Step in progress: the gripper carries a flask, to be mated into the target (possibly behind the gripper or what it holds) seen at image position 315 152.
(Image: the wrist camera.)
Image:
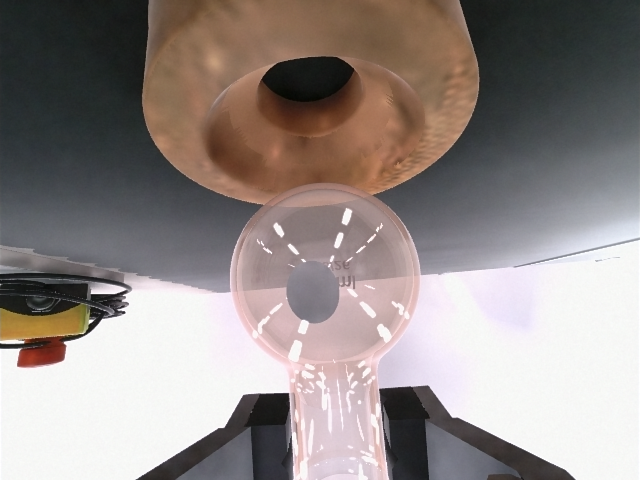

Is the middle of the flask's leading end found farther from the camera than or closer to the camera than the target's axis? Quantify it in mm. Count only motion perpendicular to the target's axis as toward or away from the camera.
7.7 mm farther

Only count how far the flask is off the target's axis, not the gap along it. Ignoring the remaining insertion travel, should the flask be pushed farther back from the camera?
No.

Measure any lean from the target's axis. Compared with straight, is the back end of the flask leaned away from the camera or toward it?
Away from the camera

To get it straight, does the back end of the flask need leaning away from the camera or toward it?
Toward the camera
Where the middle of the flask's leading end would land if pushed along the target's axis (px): (315, 167)
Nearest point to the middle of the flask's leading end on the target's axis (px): (317, 174)
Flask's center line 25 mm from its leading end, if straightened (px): (325, 272)
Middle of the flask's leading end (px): (317, 187)

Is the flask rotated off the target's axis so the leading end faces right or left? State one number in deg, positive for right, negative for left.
1

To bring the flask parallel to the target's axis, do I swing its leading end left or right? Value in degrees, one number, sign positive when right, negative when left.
-1
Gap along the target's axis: 6.7 mm
